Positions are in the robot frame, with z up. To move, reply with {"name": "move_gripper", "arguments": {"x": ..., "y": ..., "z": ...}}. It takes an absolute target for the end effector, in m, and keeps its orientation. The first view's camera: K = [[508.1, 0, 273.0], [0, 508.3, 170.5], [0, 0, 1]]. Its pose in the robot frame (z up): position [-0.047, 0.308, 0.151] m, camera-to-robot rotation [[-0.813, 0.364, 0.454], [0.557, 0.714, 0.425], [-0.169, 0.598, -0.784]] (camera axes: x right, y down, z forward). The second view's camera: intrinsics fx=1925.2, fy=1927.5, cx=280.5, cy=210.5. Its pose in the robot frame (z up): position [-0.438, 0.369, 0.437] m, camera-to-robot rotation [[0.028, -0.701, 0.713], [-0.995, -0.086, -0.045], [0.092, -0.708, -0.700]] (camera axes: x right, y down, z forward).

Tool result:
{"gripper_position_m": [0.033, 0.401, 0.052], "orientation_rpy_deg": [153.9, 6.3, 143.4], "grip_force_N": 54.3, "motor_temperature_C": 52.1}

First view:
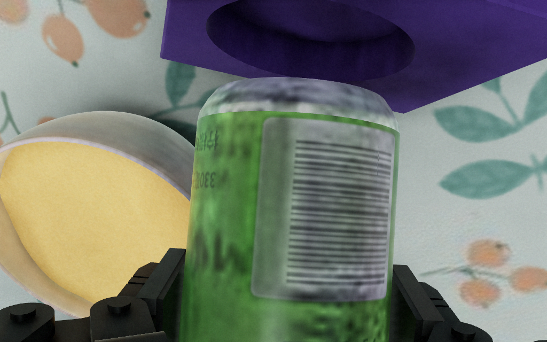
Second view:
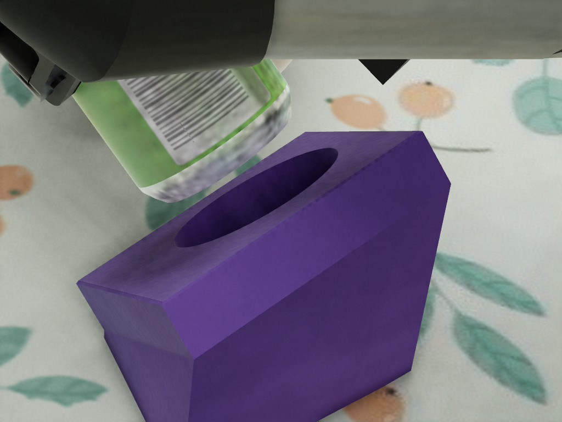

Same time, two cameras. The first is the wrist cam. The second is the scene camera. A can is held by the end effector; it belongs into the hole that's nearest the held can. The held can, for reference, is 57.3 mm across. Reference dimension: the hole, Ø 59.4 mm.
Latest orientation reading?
[153.9, 6.3, 143.4]
